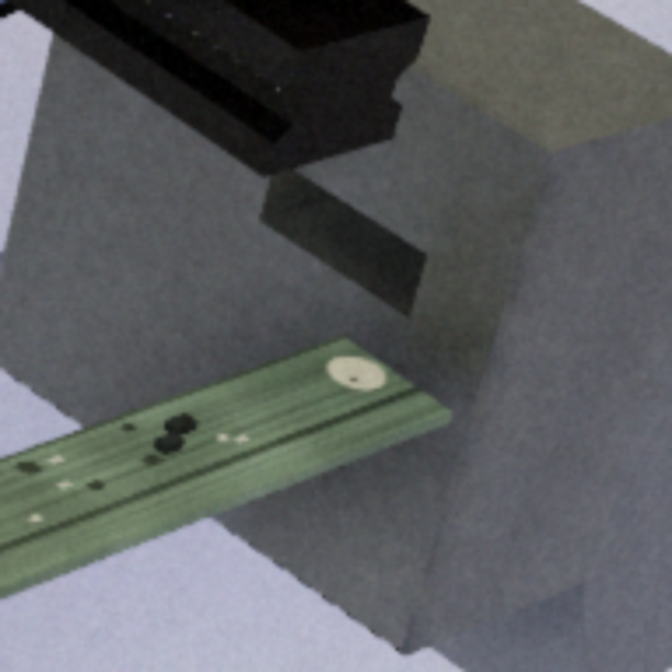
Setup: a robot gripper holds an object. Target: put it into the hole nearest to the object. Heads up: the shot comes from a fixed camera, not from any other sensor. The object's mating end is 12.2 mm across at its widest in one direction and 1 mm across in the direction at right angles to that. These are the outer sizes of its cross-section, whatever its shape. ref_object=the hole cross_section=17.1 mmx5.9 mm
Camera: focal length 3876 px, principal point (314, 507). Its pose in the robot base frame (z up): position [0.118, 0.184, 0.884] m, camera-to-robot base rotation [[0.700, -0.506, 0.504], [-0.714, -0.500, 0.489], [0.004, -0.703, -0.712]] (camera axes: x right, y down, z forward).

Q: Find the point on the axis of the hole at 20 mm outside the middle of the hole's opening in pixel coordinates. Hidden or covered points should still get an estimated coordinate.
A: (173, 286)
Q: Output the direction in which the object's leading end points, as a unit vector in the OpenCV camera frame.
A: [0.65, -0.26, 0.71]
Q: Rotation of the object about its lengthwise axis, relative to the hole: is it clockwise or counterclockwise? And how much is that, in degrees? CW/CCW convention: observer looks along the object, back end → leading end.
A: clockwise, 2°
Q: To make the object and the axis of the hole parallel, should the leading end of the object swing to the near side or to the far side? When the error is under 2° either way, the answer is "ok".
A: ok
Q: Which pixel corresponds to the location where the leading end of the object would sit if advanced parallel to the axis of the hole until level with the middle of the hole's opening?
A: (417, 371)
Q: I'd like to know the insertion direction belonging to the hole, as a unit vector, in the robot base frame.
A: [0.94, 0.00, -0.34]
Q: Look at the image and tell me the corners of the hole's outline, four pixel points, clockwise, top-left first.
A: (275, 157), (427, 254), (409, 318), (259, 220)
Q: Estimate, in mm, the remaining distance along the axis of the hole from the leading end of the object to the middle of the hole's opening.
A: 3 mm
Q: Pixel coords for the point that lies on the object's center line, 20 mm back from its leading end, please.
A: (229, 440)
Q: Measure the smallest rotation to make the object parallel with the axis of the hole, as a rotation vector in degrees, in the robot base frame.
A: [0, 1, -1]
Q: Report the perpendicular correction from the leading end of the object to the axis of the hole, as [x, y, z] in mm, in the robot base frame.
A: [2.2, 10.7, 6.3]
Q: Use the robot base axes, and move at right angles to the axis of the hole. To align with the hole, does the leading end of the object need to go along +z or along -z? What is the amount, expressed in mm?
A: +z, 6 mm
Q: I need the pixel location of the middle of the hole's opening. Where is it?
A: (341, 237)
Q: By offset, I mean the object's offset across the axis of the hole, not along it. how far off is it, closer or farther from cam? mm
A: closer, 3 mm
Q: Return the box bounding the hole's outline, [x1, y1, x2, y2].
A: [259, 157, 427, 318]
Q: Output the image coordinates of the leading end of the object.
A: (395, 378)
